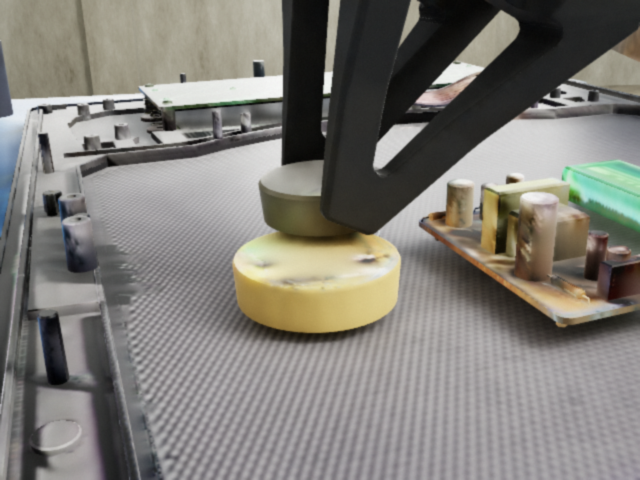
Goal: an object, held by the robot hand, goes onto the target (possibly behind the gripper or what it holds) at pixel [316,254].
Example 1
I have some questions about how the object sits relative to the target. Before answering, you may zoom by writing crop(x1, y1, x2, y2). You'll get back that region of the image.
crop(160, 100, 460, 400)
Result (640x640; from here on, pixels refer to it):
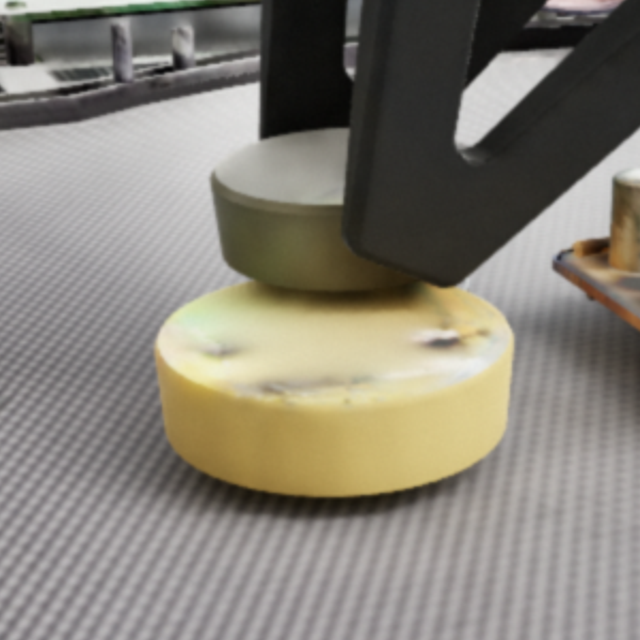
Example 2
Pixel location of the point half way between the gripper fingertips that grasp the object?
[347, 222]
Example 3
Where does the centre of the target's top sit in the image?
[333, 329]
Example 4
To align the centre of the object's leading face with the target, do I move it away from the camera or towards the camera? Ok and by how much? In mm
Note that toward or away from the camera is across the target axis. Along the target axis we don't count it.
21 mm towards
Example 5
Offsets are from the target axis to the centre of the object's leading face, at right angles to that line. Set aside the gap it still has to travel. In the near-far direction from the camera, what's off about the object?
It's too far from the camera.
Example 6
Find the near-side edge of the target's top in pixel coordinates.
[334, 405]
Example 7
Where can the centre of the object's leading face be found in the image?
[349, 244]
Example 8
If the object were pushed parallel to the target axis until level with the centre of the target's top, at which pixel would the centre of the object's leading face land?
[350, 264]
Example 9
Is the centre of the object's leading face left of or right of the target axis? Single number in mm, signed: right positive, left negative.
2
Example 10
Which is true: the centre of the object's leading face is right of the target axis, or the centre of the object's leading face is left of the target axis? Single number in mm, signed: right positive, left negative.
2
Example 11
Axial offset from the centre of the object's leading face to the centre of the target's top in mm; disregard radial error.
3 mm
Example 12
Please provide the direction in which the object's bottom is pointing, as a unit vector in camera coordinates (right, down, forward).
[0.04, 0.93, 0.37]
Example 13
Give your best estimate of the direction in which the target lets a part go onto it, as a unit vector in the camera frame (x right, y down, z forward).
[0.02, 0.93, 0.36]
